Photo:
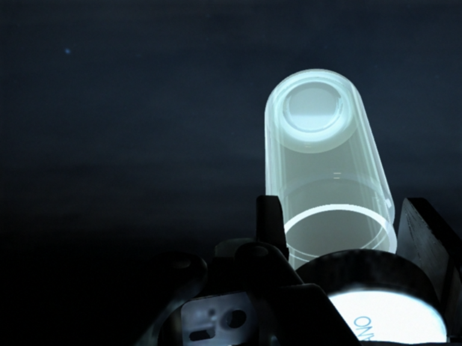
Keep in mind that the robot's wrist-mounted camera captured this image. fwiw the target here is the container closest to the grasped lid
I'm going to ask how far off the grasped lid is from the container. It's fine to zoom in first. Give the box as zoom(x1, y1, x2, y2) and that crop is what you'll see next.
zoom(212, 96, 462, 346)
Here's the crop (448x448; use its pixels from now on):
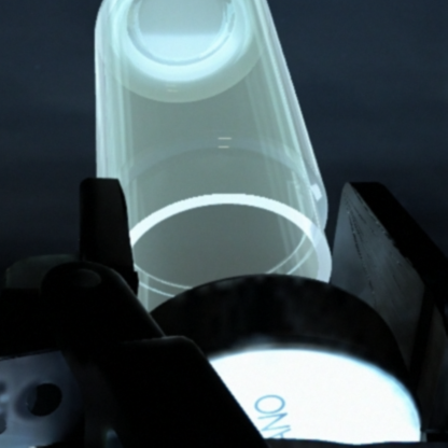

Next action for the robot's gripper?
Swing the grasped lid's back end 2.4° away from the camera, pivoting on its leading end. Shift the grasped lid 2.9 mm left. Then push it straight on.

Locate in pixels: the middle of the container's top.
(219, 276)

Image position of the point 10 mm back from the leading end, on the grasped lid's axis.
(263, 428)

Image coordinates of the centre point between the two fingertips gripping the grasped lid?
(224, 228)

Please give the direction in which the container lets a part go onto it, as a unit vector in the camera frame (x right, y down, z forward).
[0.05, -0.61, 0.79]

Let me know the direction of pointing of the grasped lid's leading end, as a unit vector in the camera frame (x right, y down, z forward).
[0.03, -0.57, 0.82]

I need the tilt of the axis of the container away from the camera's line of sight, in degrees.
46.3°

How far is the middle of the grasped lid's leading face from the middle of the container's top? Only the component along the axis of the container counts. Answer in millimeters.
21.9 mm

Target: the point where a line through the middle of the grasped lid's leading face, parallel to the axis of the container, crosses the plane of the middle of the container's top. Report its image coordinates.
(236, 273)

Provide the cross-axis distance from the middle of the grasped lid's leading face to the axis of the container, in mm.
2.9 mm

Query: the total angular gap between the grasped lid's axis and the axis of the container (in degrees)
2.9°
